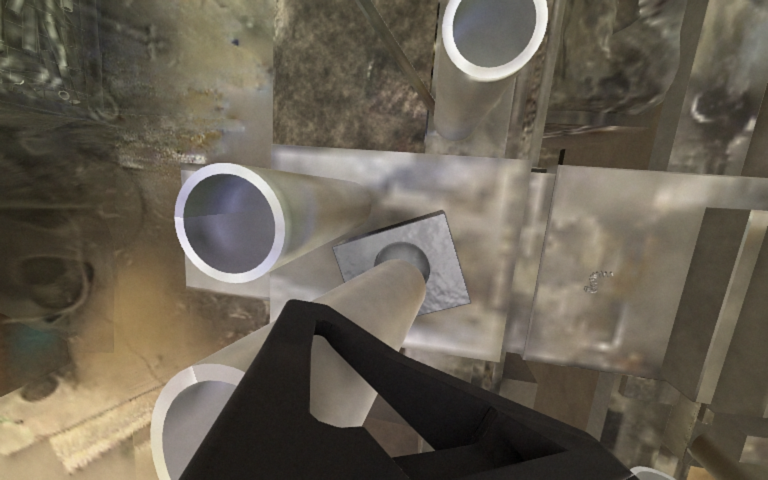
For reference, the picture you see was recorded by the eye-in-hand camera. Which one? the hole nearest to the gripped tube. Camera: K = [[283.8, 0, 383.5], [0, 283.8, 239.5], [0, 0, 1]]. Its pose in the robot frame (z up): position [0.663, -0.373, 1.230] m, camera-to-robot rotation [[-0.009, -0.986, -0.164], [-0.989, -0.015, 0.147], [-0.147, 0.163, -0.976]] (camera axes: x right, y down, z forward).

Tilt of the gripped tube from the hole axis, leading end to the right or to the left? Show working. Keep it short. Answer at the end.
Leading end at (396, 287)
50 mm back along its center line: (378, 307)
If it were straight, that would be at (388, 314)
The difference has a component of 12.1 px to the left
At about 1.64 px/mm, that's 12.1 / 1.64 = 7.4 mm
Its rear end leans asin(7.4 / 50) = 9° that way, so its leading end points to the right
Final answer: Right
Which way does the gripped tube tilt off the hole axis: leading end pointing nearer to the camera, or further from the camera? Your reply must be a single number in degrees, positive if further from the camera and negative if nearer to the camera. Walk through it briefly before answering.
Leading end at (396, 287)
50 mm back along its center line: (378, 307)
If it were straight, that would be at (388, 314)
The difference has a component of 3.6 px nearer to the camera
At about 1.52 px/mm, that's 3.6 / 1.52 = 2.4 mm
Its rear end leans asin(2.4 / 50) = 3° that way, so its leading end points further from the camera
Final answer: 3
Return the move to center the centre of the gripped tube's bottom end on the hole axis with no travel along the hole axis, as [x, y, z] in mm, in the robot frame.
[11.4, -2.4, 0.0]
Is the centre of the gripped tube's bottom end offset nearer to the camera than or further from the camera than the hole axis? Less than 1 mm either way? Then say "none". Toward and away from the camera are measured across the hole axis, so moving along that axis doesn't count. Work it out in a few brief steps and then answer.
Leading end at (396, 287), hole at (401, 269)
Gap along the axis ≈ 13.4 mm
Pushed straight in, it lands at (398, 282)
Its miss has a component of 13.5 px further from the camera
Scale that way ≈ 1.16 px/mm
Offset = 13.5 / 1.16 = 11.6 mm
Final answer: Further
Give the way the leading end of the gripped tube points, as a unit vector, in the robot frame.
[-0.09, -0.13, -0.99]
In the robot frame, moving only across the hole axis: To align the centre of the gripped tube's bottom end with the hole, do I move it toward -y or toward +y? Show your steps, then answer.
Move to the right ≈ -1.1 mm, along [-0.29, -0.96, 0.00]
Move further from the camera ≈ -11.6 mm, along [-0.96, 0.29, 0.00]
y: -1.1 × -0.96 + -11.6 × 0.29 = -2.3 mm
Final answer: -y
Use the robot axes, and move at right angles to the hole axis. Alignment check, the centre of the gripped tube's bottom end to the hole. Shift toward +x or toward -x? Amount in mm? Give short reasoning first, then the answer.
Move to the right ≈ -1.1 mm, along [-0.29, -0.96, 0.00]
Move further from the camera ≈ -11.6 mm, along [-0.96, 0.29, 0.00]
x: -1.1 × -0.29 + -11.6 × -0.96 = 11.5 mm
Final answer: 11.5 mm +x
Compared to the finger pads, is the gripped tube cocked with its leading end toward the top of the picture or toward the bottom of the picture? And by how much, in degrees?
1 deg up
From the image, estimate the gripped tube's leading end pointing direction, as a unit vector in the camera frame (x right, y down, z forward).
[0.27, -0.07, 0.96]
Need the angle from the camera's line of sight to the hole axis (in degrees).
16
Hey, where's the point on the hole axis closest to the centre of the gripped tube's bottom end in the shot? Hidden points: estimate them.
(399, 273)
